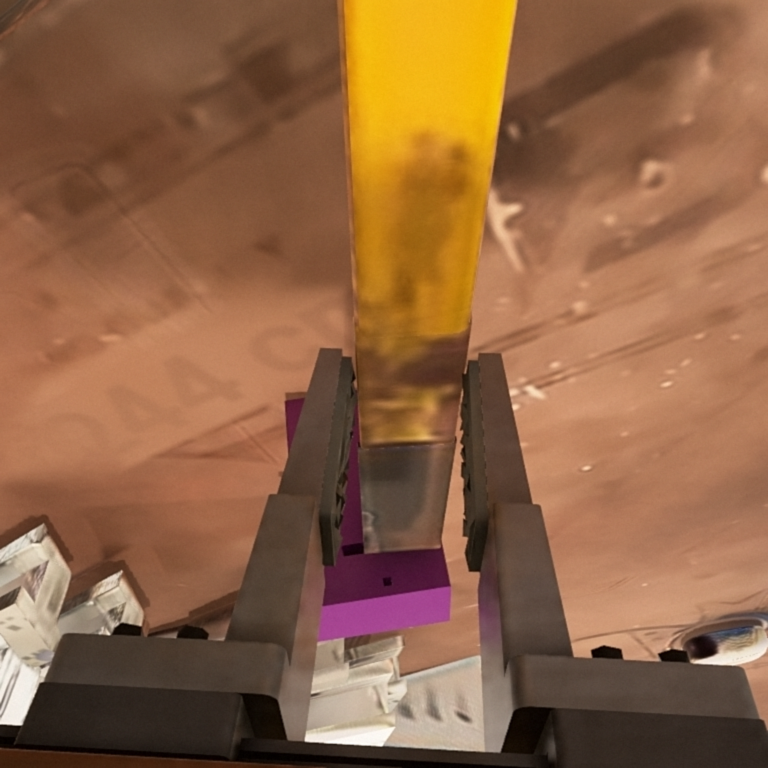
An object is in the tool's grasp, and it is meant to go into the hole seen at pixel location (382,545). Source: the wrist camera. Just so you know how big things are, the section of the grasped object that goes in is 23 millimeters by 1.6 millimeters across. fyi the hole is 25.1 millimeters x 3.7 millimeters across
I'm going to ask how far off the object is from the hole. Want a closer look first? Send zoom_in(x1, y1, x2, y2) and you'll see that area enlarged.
zoom_in(320, 400, 540, 620)
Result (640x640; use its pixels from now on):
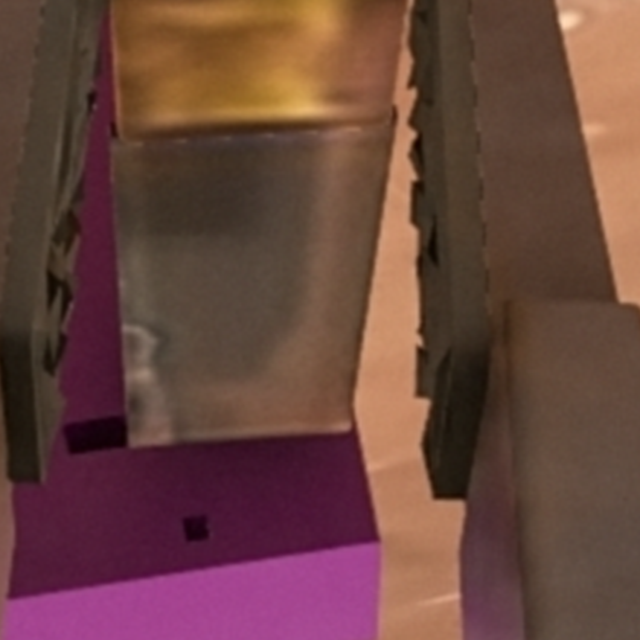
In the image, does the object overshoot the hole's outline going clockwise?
Yes.
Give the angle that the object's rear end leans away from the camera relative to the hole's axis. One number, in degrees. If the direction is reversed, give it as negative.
-1.4
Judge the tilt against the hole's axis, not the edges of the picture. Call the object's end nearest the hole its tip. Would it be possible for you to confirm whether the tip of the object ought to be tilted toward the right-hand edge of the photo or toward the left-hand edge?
It ought to be tilted toward the right-hand edge.
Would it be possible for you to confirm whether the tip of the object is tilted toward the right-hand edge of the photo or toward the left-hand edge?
It is tilted toward the left-hand edge.
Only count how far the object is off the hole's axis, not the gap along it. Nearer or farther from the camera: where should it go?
farther
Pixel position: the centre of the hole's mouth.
(180, 421)
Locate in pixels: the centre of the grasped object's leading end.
(239, 432)
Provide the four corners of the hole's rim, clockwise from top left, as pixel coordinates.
(61, 423), (294, 387), (300, 419), (65, 456)
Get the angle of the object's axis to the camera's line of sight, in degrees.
22.7°
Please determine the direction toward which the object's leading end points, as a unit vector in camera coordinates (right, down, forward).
[0.00, 0.58, 0.81]
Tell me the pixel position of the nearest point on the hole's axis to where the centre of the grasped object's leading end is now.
(178, 406)
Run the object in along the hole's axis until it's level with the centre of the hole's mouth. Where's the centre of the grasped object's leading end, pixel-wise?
(240, 448)
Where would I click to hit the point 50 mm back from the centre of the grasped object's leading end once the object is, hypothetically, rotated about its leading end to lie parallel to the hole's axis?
(216, 188)
